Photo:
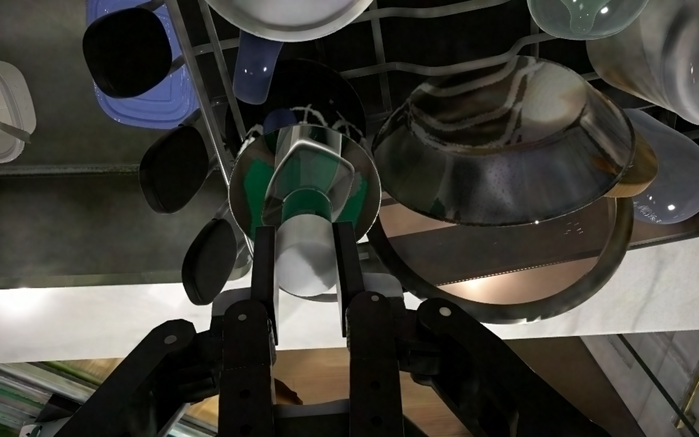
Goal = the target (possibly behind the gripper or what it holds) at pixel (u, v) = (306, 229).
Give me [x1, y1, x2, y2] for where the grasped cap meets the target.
[250, 160, 380, 290]
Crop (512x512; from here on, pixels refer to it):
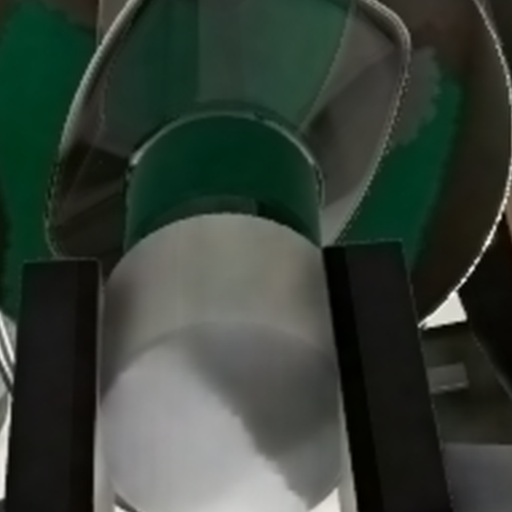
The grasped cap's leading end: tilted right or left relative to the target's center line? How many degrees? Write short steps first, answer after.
Leading end at [224, 320]
10 mm back along its center line: [225, 381]
If it were straight, that would be at [225, 379]
The difference has a component of 0.6 px right
At about 11.25 px/mm, that's 0.6 / 11.25 = 0.1 mm
Its tail end leans asin(0.1 / 10) = 1° that way, so its leading end points left
Final answer: left, 1°
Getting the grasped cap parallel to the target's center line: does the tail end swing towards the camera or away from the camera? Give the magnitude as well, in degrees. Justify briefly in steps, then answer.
If it were straight, the grasped cap would be seen about 32° from end-on
It's seen about 33° from end-on
Its tail end leans 33 - 32 = 1° away from the camera, so its leading end points towards the camera
Final answer: towards, 1°
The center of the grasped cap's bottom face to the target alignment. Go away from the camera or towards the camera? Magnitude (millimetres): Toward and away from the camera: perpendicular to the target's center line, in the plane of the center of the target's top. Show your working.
Leading end at [224, 320], target at [223, 275]
Gap along the axis ≈ 13.7 mm
Pushed straight on, it lands at [224, 247]
Its miss has a component of 28.1 px towards the camera
Scale that way ≈ 8.64 px/mm
Offset = 28.1 / 8.64 = 3.3 mm
Final answer: away, 3.3 mm
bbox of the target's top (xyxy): [121, 187, 323, 359]
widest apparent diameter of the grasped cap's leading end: 251 px
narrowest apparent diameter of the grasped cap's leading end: 208 px
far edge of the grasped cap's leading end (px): [225, 422]
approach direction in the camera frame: [-0.07, -0.49, 0.87]
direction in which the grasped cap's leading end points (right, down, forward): [-0.08, -0.51, 0.86]
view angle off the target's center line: 31°
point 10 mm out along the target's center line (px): [223, 328]
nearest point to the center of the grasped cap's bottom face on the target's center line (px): [223, 349]
